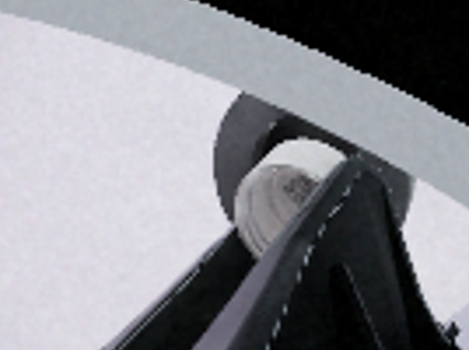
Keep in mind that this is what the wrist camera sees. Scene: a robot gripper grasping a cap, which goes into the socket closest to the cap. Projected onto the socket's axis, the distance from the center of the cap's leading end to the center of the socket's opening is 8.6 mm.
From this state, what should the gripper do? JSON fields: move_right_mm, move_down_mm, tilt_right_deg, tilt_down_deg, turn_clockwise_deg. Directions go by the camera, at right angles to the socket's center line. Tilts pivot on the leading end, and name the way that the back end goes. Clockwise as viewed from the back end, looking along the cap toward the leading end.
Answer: {"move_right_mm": -5.0, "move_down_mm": -0.7, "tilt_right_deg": 3, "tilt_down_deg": -12, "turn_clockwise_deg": 0}
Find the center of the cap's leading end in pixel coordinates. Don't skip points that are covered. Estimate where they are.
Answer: [313, 190]
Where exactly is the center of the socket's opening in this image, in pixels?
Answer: [305, 174]
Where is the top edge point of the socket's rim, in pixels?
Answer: [305, 113]
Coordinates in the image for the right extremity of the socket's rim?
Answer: [364, 180]
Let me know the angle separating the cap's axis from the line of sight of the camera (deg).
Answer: 38.9°
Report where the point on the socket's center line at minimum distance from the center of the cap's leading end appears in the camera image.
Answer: [294, 185]
